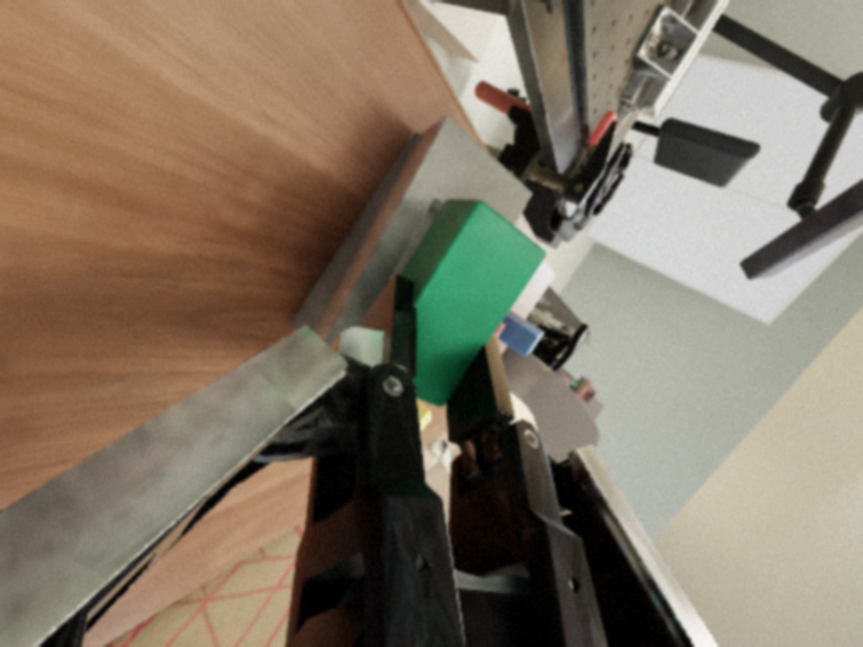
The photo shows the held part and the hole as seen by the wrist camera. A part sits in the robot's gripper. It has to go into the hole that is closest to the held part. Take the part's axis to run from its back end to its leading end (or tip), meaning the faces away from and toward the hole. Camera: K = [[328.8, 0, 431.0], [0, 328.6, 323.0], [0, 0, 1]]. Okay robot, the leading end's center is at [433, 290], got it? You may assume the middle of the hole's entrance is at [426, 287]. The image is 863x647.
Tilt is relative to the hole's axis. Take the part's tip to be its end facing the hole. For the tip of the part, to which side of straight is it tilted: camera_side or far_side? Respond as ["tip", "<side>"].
["tip", "far_side"]
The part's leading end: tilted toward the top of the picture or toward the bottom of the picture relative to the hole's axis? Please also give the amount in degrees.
8° up
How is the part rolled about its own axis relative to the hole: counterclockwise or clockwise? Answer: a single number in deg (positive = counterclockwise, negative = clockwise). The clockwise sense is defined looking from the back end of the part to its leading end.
0
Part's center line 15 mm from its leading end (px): [445, 301]
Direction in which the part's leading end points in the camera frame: [-0.27, -0.35, 0.89]
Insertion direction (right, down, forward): [-0.37, -0.25, 0.89]
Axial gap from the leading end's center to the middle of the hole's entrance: 0.7 cm
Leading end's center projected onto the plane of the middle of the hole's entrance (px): [426, 287]
